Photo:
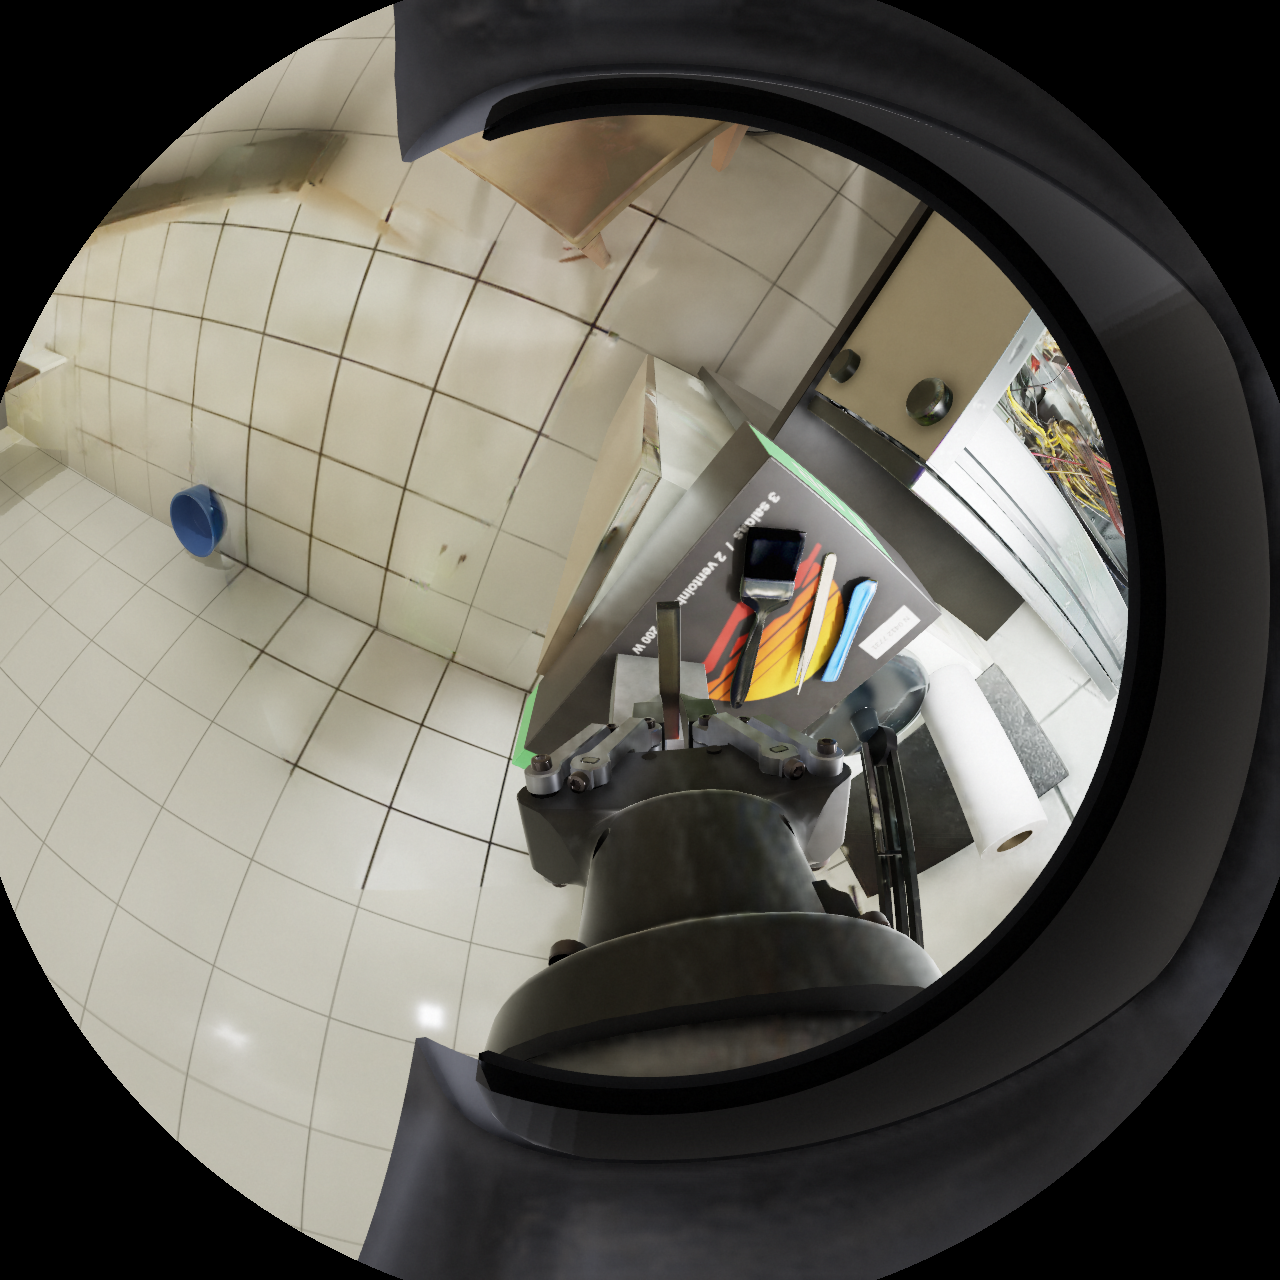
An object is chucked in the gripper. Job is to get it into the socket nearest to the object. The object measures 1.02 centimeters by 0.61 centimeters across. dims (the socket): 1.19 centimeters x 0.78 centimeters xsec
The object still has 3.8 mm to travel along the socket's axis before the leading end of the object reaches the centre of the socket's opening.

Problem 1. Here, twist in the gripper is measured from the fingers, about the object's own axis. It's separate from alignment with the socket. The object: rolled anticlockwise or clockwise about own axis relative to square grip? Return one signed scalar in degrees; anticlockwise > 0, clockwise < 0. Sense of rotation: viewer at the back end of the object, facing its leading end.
-1

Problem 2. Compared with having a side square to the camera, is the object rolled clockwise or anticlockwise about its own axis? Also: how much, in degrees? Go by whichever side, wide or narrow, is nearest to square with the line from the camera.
2° anticlockwise
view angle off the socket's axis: 39°

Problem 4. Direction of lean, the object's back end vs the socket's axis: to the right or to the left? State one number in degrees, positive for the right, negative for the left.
-11

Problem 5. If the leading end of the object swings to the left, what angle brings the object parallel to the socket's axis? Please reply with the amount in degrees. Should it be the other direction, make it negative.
11
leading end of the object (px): (670, 735)
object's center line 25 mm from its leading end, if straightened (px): (679, 705)
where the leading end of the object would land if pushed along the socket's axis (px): (668, 740)
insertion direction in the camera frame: [-0.14, 0.76, 0.64]
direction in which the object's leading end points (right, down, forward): [0.05, 0.77, 0.64]

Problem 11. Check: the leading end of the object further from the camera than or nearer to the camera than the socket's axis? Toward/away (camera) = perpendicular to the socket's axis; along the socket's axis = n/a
further
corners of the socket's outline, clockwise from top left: (666, 738), (687, 740), (688, 751), (667, 749)
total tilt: 11°
